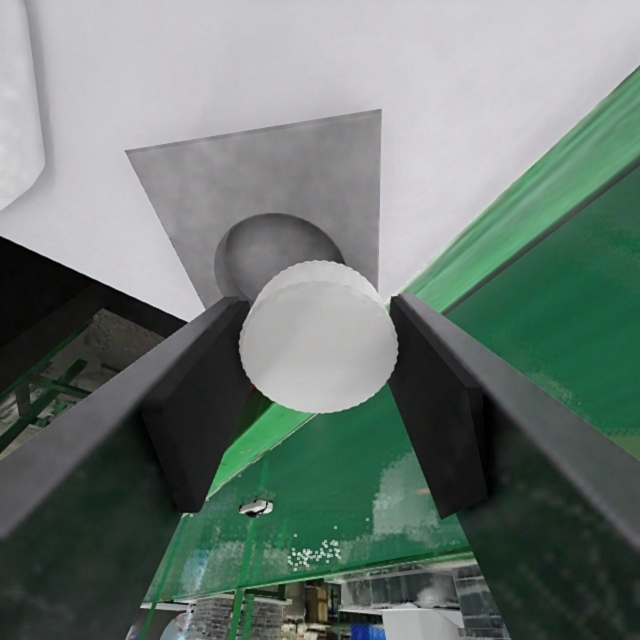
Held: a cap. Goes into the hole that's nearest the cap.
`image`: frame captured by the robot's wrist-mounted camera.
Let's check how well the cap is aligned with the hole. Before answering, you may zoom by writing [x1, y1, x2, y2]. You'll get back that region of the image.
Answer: [130, 140, 490, 500]
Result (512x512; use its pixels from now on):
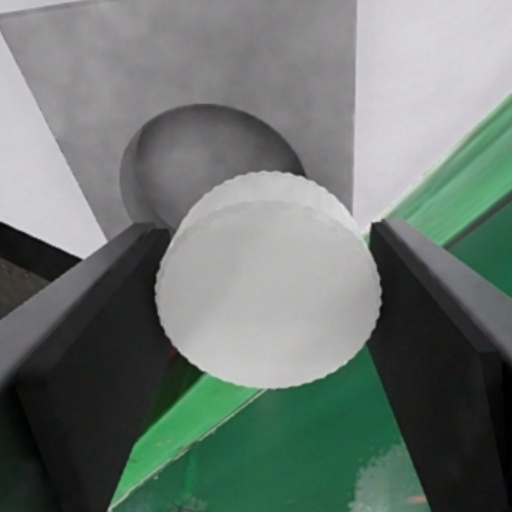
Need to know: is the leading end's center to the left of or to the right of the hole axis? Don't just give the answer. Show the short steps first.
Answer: Leading end at [269, 259], hole at [215, 201]
Gap along the axis ≈ 11.6 mm
Pushed straight in, it lands at [271, 228]
Its miss has a component of 59.6 px right
Scale that way ≈ 4.31 px/mm
Offset = 59.6 / 4.31 = 13.8 mm
=> right
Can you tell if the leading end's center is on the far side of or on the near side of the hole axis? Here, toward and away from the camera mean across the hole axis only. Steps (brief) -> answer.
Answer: Leading end at [269, 259], hole at [215, 201]
Gap along the axis ≈ 11.6 mm
Pushed straight in, it lands at [271, 228]
Its miss has a component of 16.7 px to the far side
Scale that way ≈ 3.62 px/mm
Offset = 16.7 / 3.62 = 4.6 mm
=> far side
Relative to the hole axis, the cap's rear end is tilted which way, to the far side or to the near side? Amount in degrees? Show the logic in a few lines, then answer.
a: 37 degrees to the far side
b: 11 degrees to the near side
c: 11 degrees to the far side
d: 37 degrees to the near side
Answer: If it were straight, the cap would be seen about 39° from end-on
It's seen about 28° from end-on
Its rear end leans 39 - 28 = 11° to the near side, so its leading end points to the far side
=> b
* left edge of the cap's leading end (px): [179, 243]
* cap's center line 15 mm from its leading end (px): [268, 299]
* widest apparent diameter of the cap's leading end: 181 px
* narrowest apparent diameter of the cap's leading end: 160 px
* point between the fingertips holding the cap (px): [268, 278]
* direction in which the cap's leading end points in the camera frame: [0.01, -0.46, 0.89]
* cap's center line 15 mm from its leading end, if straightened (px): [266, 312]
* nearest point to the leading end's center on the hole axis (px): [206, 230]
